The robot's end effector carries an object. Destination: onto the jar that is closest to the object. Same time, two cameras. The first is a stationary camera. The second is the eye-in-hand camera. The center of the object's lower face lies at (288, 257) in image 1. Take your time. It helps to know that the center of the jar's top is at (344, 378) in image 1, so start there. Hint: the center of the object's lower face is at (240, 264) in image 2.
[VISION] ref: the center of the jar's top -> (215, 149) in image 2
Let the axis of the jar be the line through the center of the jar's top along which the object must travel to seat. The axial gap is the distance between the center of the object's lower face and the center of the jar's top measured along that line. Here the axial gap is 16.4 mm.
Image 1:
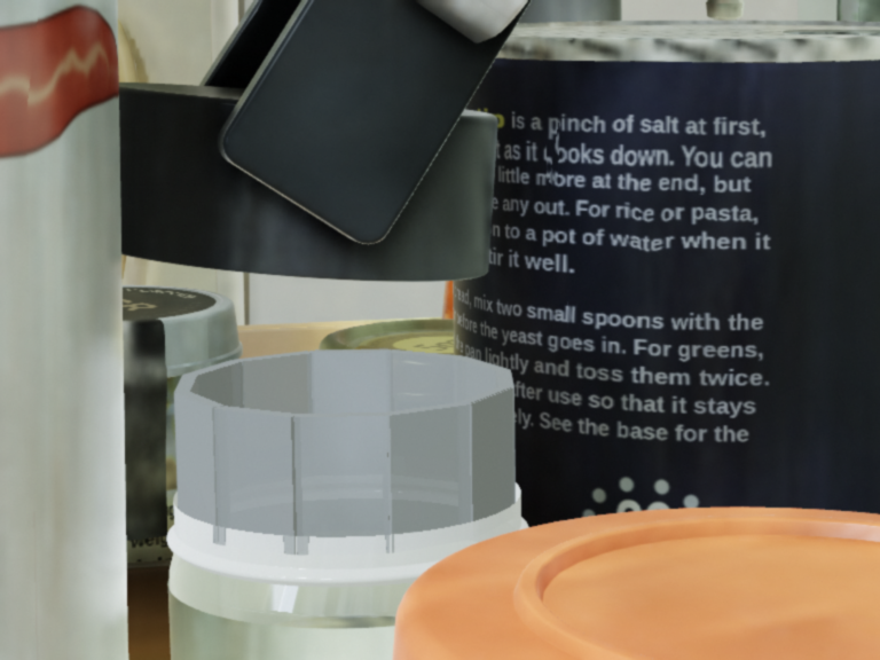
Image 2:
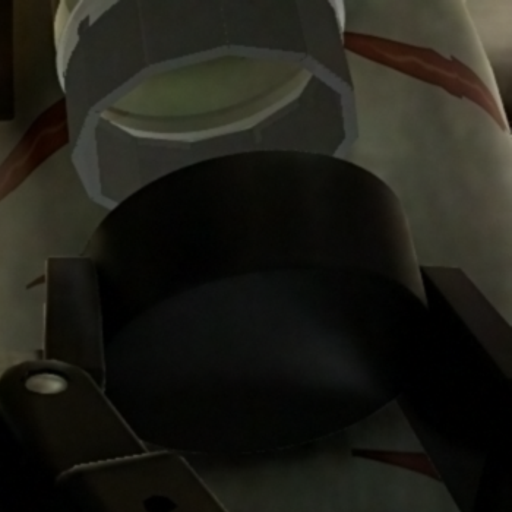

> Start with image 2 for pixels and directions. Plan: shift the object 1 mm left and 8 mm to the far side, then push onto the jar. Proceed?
Not yet. That move goes the wrong way. Tilt the object's back end 6 degrees to the far side, pivoting on its leading end. Shift the object 1 mm left and 8 mm to the near side. Then push it straight on.
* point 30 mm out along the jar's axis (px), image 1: (341, 144)
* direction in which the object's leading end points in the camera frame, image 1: [-0.09, 0.99, 0.13]
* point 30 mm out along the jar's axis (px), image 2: (241, 317)
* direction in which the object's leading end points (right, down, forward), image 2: [-0.03, -0.82, 0.57]
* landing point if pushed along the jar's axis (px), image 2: (226, 178)
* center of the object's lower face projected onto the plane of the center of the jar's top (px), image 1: (291, 385)
